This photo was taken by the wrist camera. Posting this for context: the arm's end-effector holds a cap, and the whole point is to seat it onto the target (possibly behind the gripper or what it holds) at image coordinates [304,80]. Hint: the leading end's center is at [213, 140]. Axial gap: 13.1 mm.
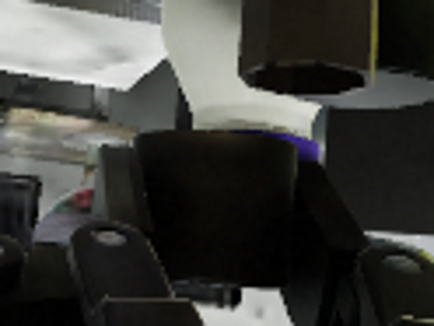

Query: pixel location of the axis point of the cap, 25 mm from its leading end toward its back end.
[204, 274]
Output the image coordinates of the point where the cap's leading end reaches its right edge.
[298, 145]
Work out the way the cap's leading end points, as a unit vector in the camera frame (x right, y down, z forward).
[0.09, -0.99, 0.11]
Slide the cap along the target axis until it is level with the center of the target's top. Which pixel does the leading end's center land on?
[218, 74]
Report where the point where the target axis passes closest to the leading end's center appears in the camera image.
[301, 148]
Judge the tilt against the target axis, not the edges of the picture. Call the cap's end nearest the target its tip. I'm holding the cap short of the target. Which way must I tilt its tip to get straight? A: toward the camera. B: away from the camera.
B
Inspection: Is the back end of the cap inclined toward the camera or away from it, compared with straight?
The back end is inclined 4° away from the camera.
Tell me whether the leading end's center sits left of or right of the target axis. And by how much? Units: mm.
Left, 15.8 mm
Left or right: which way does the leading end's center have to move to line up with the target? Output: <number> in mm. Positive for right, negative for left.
15.8
